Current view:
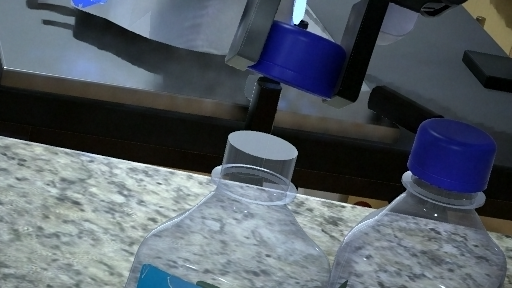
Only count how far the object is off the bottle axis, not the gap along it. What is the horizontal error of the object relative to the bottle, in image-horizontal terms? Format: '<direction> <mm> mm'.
right 3.0 mm
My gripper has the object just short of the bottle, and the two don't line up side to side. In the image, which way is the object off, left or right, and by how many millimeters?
Right, 3.0 mm
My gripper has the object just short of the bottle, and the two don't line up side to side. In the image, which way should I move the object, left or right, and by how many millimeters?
Left, 3.0 mm
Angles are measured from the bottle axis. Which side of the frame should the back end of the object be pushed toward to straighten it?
Left
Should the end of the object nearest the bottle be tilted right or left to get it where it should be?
right
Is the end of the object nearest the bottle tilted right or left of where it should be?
left
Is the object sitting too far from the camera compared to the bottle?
No
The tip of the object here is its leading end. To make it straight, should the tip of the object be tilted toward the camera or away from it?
The tip should be tilted 19° away from the camera.
